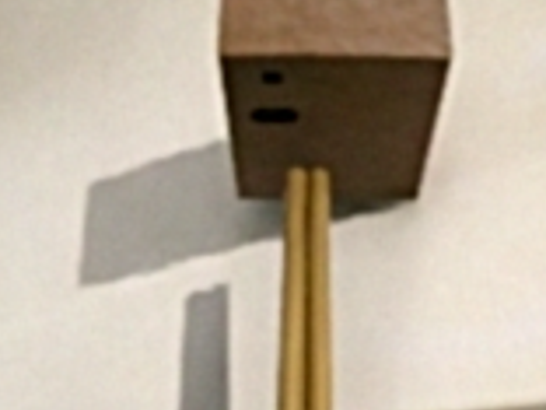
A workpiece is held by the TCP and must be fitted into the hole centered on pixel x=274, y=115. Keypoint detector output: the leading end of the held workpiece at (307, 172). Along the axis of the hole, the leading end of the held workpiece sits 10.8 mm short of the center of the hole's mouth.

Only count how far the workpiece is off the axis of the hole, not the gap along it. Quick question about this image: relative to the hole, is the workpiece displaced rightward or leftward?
It's displaced rightward.

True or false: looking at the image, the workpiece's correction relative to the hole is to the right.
False

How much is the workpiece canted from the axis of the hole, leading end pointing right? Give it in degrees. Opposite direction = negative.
0.4

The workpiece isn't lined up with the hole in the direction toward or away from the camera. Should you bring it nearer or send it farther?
Nearer

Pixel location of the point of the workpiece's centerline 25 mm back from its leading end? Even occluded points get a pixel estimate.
(306, 264)

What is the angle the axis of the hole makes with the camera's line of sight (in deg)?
57.1

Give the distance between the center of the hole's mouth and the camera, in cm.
23.0 cm

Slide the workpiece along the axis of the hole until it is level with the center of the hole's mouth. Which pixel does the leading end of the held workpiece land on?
(307, 136)
